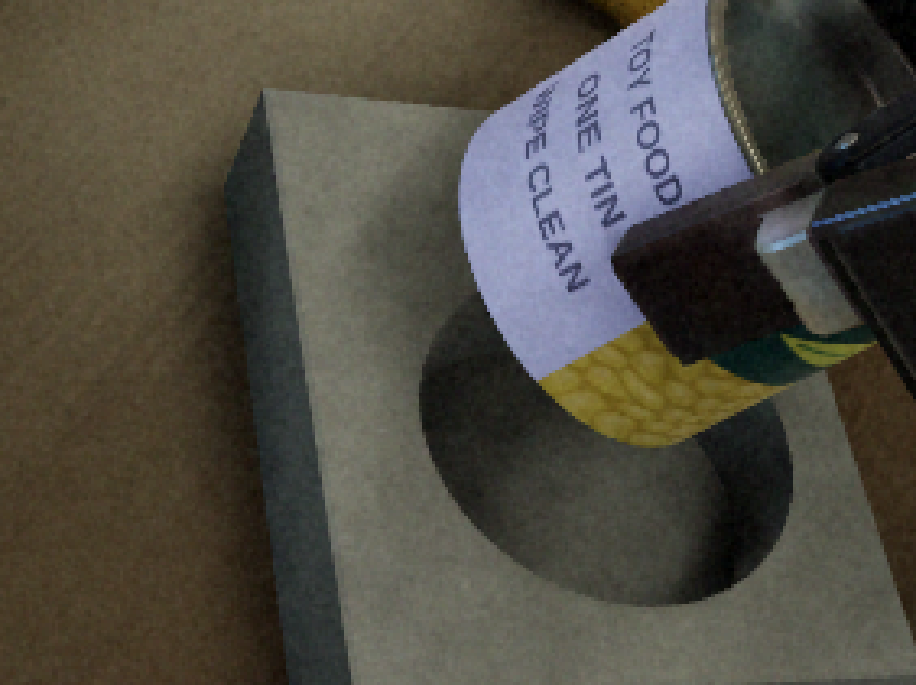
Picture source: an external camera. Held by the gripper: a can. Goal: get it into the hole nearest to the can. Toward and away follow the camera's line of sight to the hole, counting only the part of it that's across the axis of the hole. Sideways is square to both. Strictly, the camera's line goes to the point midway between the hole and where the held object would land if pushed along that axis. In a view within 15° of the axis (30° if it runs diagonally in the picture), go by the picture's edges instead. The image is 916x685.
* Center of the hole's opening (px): (612, 429)
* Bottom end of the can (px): (597, 272)
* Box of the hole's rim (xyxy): [420, 271, 792, 606]
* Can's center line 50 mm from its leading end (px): (824, 142)
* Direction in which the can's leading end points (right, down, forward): [-0.77, 0.43, 0.47]
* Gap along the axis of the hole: 15 mm
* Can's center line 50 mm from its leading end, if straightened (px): (715, 76)
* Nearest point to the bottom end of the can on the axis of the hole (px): (647, 377)
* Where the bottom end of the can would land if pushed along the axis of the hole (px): (564, 325)

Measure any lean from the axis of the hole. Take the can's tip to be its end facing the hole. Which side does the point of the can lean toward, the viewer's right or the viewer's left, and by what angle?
The viewer's left, 23°

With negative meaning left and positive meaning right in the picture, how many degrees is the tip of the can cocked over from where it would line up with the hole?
-23°

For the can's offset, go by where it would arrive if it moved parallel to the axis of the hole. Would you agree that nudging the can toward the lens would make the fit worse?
No

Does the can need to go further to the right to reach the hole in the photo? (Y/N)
Y

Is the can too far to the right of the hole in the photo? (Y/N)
N
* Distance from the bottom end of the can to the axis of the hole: 22 mm
